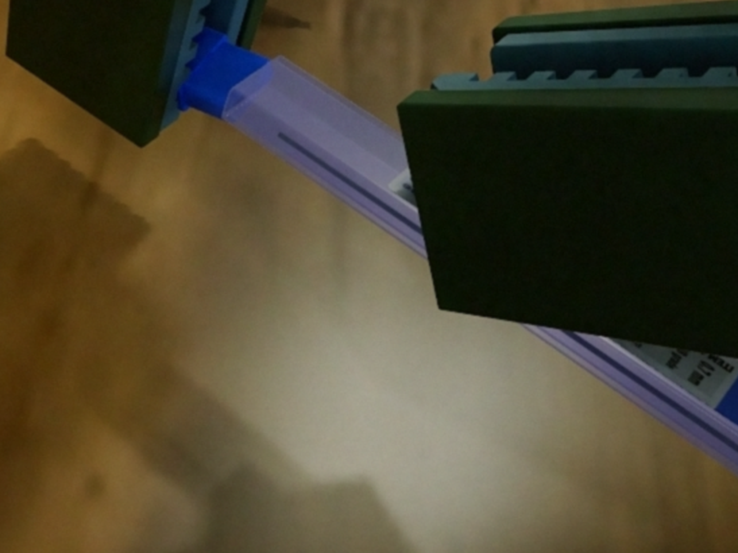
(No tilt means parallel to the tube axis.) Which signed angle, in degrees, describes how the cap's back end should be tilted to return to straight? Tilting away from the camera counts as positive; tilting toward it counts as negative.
-8°
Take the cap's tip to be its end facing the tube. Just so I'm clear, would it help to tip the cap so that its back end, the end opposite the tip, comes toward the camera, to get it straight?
Yes
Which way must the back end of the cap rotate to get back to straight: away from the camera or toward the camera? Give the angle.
Toward the camera, 8°
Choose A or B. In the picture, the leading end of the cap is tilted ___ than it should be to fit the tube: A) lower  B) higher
B
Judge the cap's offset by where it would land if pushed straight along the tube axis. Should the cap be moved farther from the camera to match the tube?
No
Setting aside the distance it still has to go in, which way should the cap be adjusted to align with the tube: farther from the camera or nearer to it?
Nearer
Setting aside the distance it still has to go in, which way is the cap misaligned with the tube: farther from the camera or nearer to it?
Farther
